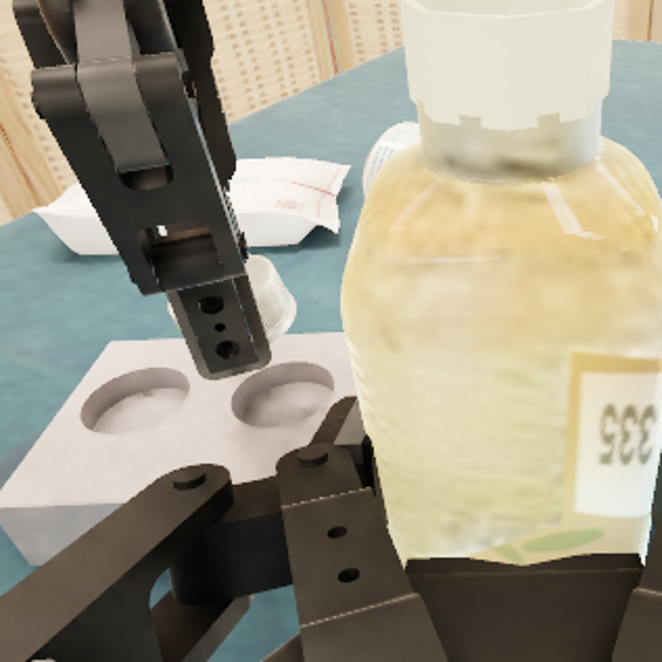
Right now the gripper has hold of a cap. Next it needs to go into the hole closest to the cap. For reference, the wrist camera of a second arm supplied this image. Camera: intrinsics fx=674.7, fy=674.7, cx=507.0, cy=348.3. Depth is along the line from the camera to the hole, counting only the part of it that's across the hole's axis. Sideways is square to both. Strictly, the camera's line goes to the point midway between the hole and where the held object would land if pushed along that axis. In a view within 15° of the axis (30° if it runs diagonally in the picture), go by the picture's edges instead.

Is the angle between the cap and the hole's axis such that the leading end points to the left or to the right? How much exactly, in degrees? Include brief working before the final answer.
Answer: Leading end at [245, 326]
10 mm back along its center line: [231, 303]
If it were straight, that would be at [237, 301]
The difference has a component of 6.2 px to the left
At about 3.21 px/mm, that's 6.2 / 3.21 = 1.9 mm
Its top leans asin(1.9 / 10) = 11° that way, so its leading end points to the right
Answer: 11° right
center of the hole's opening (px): [283, 392]
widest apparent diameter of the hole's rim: 106 px
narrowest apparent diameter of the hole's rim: 62 px
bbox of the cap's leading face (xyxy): [192, 292, 296, 363]
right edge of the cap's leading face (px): [296, 303]
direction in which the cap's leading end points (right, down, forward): [0.21, 0.73, 0.65]
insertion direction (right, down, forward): [0.03, 0.80, 0.60]
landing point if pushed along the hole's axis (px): [267, 396]
